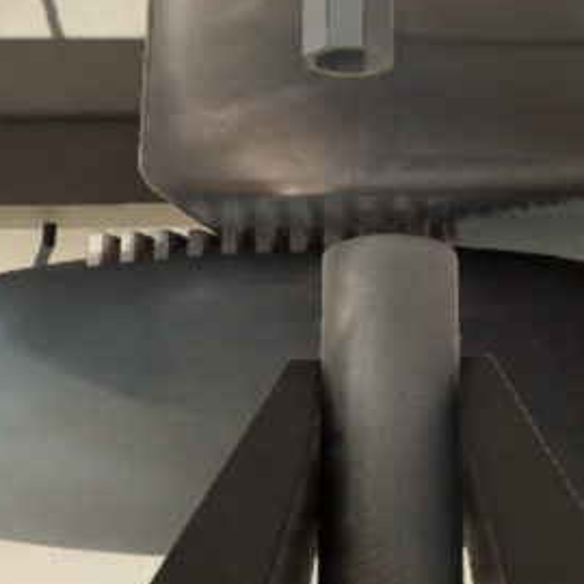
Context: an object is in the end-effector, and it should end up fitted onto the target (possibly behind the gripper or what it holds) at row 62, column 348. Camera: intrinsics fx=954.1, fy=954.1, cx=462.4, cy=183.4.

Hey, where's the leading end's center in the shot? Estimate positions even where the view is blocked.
(390, 258)
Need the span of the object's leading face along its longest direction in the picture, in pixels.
134 px
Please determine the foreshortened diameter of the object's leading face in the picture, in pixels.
46 px
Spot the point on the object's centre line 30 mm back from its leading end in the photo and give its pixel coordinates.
(390, 503)
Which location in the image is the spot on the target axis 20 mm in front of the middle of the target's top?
(347, 205)
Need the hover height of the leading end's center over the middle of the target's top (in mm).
27.4 mm
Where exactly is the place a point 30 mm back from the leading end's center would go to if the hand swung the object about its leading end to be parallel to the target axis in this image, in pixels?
(390, 503)
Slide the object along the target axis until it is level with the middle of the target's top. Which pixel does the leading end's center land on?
(390, 55)
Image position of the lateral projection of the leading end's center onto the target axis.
(347, 261)
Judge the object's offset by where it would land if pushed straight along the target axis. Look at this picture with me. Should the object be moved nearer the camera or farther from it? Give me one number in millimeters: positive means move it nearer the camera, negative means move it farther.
-2.8 mm
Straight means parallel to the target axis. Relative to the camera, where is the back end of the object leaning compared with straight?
Toward the camera
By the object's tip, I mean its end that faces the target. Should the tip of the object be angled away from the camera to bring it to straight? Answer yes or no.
no
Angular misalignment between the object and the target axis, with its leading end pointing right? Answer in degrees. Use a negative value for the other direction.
0.3
